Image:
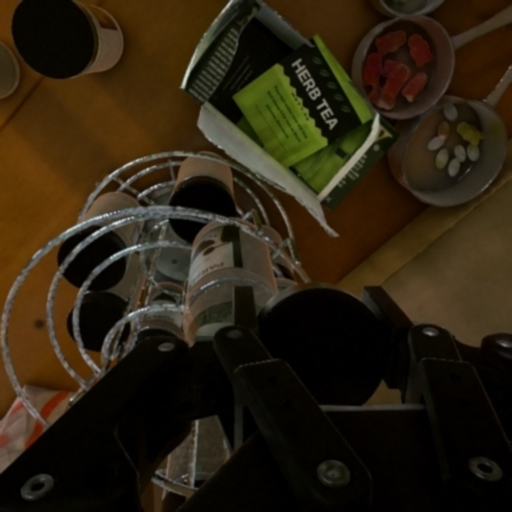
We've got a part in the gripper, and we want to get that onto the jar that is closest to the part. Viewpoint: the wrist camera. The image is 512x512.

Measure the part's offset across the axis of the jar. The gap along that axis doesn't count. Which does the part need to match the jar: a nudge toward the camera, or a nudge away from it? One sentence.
It needs a nudge away from the camera.

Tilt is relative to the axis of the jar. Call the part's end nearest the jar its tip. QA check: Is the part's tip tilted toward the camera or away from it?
The tip is tilted 19° away from the camera.

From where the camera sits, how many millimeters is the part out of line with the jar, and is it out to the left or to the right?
28.5 mm, to the right
